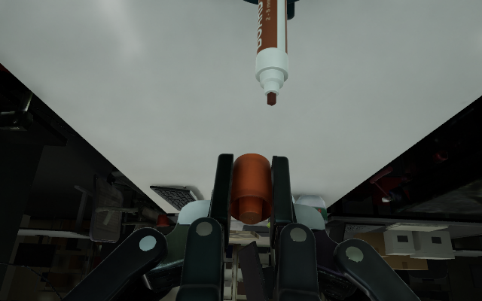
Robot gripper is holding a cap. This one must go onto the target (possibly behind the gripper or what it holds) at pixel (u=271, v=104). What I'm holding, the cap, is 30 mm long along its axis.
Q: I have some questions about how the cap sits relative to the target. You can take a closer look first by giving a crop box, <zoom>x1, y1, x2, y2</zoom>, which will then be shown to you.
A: <zoom>160, 80, 320, 240</zoom>
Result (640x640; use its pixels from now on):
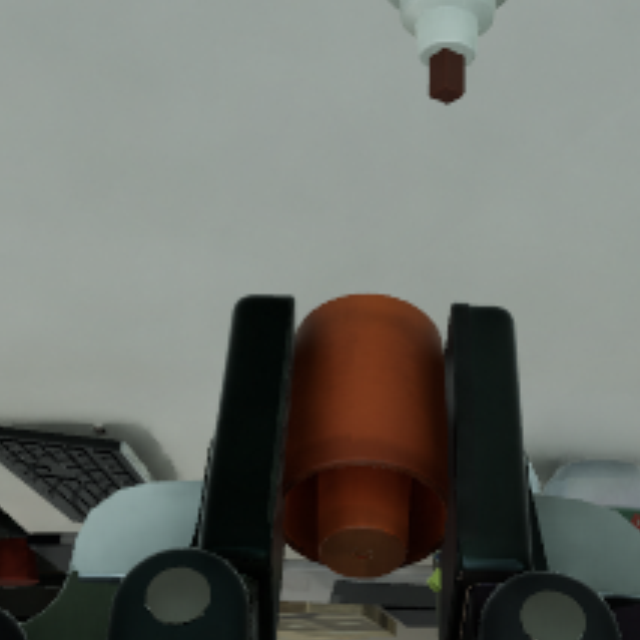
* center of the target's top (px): (446, 96)
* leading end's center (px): (368, 346)
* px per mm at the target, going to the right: 7.7
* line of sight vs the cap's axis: 45 degrees
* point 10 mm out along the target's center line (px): (445, 165)
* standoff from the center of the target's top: 34.8 mm
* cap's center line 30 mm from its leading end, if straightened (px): (359, 600)
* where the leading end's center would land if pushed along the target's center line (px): (376, 95)
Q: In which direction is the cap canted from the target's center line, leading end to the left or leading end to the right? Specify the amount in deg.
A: left, 1 degree
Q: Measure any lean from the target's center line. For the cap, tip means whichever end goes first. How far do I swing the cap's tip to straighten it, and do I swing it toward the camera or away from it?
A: 26°, toward the camera
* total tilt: 26 degrees
